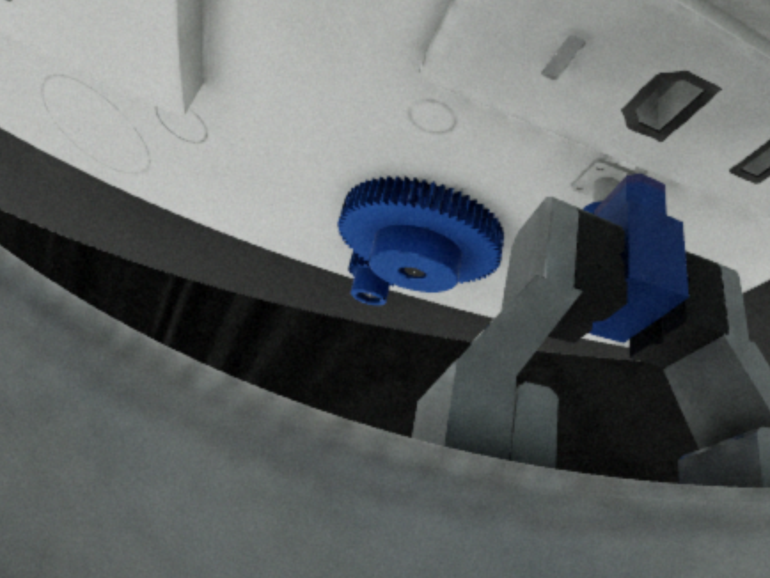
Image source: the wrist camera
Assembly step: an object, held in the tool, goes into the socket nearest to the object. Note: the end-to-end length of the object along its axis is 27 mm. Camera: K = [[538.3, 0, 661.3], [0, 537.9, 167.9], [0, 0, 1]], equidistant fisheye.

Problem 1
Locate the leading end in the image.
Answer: [626, 200]

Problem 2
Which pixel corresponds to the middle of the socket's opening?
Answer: [665, 105]

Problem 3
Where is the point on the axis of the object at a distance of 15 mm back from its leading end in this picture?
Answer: [625, 259]

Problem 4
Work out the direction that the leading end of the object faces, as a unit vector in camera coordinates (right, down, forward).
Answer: [-0.04, -0.71, 0.70]

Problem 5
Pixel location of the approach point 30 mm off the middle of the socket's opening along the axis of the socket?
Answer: [671, 212]

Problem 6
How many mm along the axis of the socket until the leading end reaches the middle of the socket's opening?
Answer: 27 mm

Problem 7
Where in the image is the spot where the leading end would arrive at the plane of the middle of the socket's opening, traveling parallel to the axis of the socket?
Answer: [626, 103]

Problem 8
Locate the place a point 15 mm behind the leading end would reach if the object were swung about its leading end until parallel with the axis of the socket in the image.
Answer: [626, 265]

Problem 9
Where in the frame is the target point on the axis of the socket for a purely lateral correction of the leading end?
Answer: [671, 201]

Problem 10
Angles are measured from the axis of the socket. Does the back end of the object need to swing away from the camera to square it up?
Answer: Yes

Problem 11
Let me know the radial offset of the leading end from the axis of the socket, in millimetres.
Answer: 9
